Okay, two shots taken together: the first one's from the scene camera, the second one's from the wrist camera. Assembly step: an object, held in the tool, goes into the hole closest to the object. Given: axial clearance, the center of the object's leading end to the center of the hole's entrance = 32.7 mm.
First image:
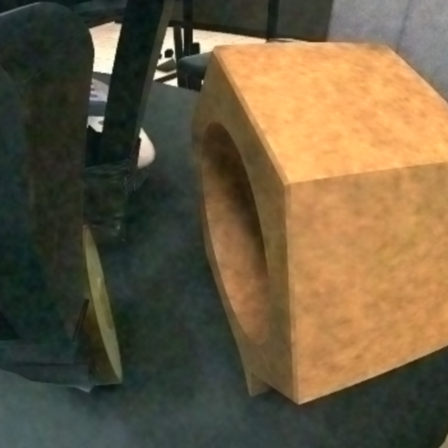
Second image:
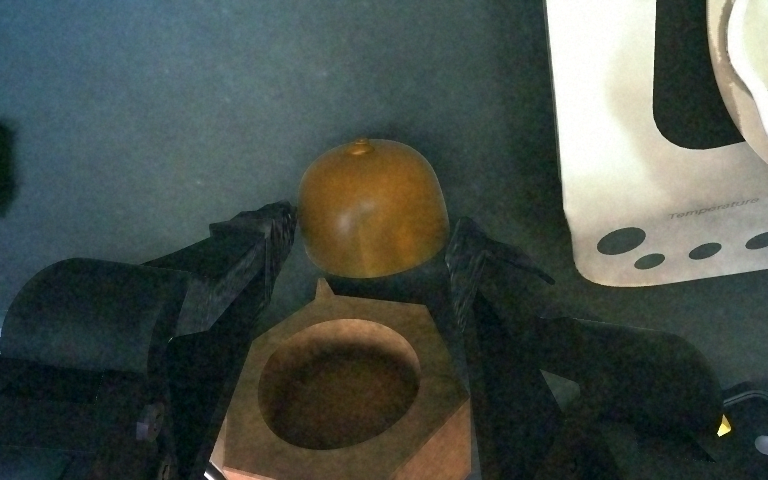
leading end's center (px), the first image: x=107, y=302
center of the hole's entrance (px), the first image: x=228, y=233
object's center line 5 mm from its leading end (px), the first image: x=90, y=305
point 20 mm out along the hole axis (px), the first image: x=139, y=252
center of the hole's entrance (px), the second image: x=339, y=373
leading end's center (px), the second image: x=376, y=234
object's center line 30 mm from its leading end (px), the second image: x=362, y=146
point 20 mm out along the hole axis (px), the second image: x=327, y=328
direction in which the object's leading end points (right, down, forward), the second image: [0.12, 0.81, 0.58]
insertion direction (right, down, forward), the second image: [0.12, 0.82, 0.56]
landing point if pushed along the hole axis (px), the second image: x=388, y=309
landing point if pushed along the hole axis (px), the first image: x=216, y=276

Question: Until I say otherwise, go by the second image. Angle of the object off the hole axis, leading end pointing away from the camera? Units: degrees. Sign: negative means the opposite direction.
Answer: 1

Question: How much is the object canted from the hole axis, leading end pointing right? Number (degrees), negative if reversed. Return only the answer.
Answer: 1

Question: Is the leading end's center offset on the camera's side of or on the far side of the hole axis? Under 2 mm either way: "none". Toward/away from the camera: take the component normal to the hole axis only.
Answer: far side

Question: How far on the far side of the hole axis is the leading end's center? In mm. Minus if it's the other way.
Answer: 23

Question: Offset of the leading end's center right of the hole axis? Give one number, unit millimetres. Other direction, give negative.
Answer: 20

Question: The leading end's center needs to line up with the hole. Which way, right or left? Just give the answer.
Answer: left
